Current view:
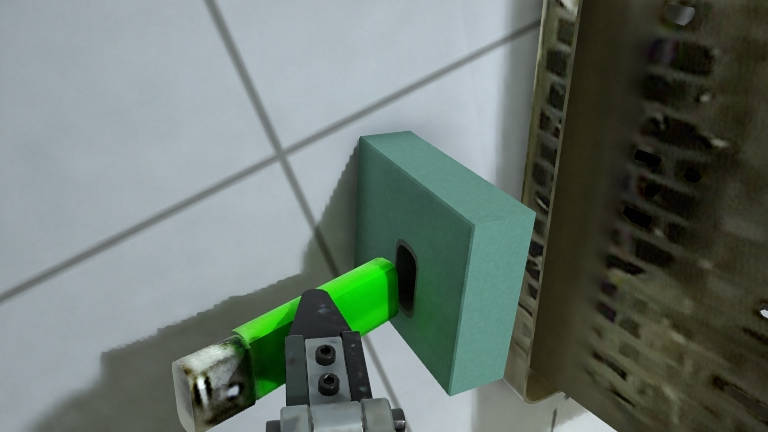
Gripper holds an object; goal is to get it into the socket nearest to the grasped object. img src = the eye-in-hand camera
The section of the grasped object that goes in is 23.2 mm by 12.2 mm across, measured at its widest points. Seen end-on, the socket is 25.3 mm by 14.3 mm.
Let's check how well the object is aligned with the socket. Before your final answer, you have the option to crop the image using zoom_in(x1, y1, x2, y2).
zoom_in(190, 122, 500, 432)
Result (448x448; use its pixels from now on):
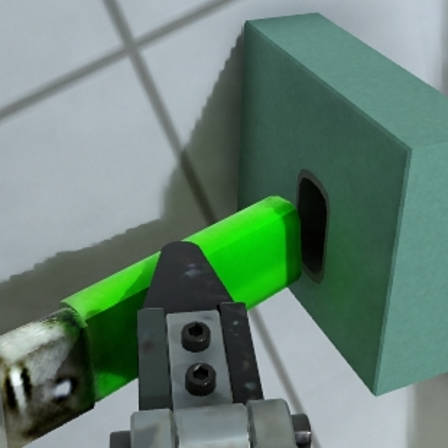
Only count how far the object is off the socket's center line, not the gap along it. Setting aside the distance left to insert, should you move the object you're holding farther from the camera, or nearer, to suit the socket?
Nearer
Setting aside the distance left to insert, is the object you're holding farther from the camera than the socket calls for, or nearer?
Farther
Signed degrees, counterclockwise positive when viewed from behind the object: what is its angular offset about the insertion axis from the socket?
+6
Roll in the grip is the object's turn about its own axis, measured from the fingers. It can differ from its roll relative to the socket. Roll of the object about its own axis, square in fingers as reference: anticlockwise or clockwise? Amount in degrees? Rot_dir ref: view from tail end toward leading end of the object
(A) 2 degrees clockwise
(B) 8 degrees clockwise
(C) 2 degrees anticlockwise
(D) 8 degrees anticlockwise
D
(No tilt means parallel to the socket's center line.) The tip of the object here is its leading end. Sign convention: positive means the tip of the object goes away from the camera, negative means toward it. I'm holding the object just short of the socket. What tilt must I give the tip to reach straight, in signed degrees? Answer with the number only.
-13
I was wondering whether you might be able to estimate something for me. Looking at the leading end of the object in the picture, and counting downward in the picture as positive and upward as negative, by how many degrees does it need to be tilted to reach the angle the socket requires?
+11°
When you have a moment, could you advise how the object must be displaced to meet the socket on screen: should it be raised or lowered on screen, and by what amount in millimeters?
Raised, 1 mm
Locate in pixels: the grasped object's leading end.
x=284, y=238
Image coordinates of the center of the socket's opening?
x=310, y=226
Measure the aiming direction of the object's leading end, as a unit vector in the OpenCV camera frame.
[0.72, -0.30, 0.62]
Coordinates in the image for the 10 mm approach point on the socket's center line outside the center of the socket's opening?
x=275, y=235
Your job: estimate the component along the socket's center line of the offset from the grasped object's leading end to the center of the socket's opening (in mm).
6 mm
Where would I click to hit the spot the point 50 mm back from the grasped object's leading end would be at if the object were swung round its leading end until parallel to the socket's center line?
x=91, y=285
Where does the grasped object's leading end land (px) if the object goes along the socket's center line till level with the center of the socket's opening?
x=303, y=233
